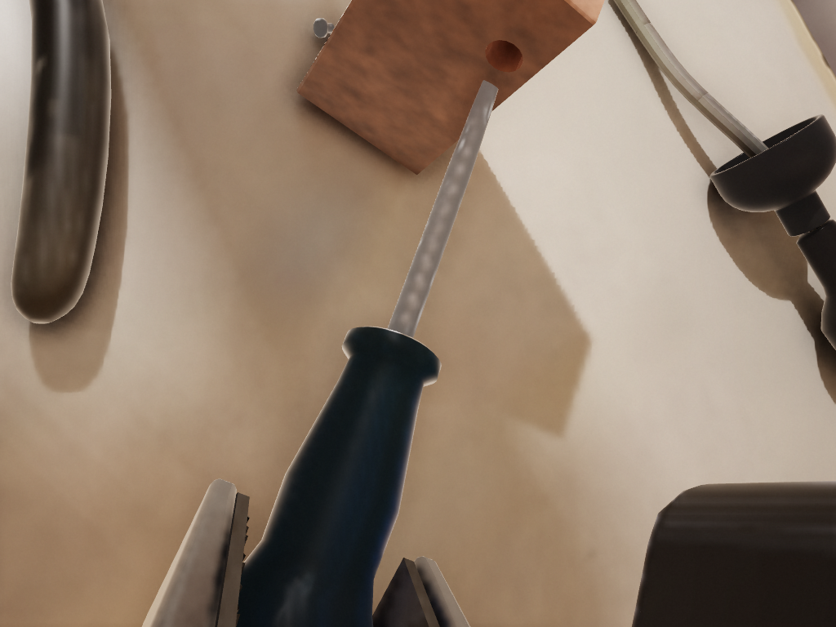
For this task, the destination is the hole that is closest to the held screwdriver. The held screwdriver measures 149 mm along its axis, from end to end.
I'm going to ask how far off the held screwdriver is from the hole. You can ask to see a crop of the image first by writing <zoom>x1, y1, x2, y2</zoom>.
<zoom>350, 0, 570, 220</zoom>
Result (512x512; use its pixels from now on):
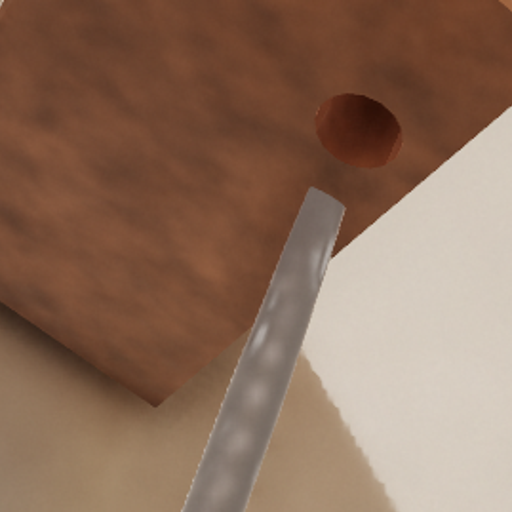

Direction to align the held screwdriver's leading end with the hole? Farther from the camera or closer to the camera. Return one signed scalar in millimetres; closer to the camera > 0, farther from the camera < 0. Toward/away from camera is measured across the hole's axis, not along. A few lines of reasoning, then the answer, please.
Leading end at [327, 197], hole at [358, 131]
Gap along the axis ≈ 9.2 mm
Pushed straight in, it lands at [357, 131]
Its miss has a component of 0.1 px closer to the camera
Scale that way ≈ 7.93 px/mm
Offset = 0.1 / 7.93 = 0.0 mm
Final answer: 0.0

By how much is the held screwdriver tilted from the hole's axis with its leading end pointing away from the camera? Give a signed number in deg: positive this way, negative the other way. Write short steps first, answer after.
Leading end at [327, 197]
30 mm back along its center line: [235, 449]
If it were straight, that would be at [218, 440]
The difference has a component of 1.6 px farther from the camera
At about 6.57 px/mm, that's 1.6 / 6.57 = 0.2 mm
Its rear end leans asin(0.2 / 30) = 0° that way
Final answer: 0

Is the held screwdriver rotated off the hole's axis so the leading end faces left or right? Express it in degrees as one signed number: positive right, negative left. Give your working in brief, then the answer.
Leading end at [327, 197]
30 mm back along its center line: [235, 449]
If it were straight, that would be at [218, 440]
The difference has a component of 18.8 px right
At about 11.49 px/mm, that's 18.8 / 11.49 = 1.6 mm
Its rear end leans asin(1.6 / 30) = 3° that way, so its leading end points left
Final answer: -3

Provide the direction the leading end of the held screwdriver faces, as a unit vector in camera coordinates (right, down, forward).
[0.31, -0.87, 0.39]

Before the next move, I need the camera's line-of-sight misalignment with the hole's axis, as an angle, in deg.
44 deg
